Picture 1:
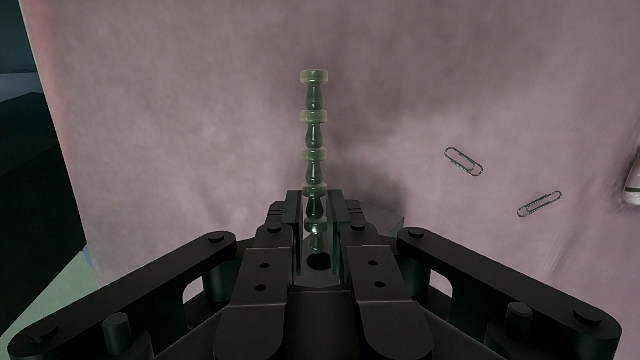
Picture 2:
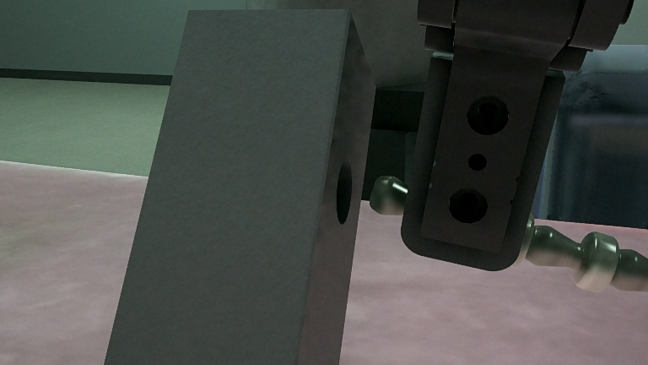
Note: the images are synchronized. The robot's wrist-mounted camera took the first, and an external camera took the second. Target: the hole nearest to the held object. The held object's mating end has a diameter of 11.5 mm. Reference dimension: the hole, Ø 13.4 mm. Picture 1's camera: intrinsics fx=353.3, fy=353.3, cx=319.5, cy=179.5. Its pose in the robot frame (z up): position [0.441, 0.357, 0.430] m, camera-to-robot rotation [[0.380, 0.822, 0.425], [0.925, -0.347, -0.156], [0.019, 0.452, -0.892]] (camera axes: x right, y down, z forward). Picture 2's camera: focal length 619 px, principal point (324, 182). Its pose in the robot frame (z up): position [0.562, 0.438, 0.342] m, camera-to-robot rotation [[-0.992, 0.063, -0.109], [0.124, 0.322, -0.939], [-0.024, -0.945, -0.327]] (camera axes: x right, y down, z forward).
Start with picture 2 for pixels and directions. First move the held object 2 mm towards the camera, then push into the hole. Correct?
No. Tilt the held object's tail end 13 degrees up in the image and 6 degrees towards the camera, pivoting on its leading end. Then make that move, and guide it straight in.
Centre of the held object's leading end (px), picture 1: (316, 251)
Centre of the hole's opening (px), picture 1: (320, 260)
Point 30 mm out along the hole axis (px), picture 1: (321, 206)
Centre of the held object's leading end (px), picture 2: (372, 191)
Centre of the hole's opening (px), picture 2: (344, 192)
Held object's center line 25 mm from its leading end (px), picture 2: (491, 227)
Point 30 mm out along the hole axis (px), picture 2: (493, 203)
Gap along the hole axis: 6 mm
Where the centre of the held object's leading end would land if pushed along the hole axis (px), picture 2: (346, 189)
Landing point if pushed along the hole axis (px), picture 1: (316, 260)
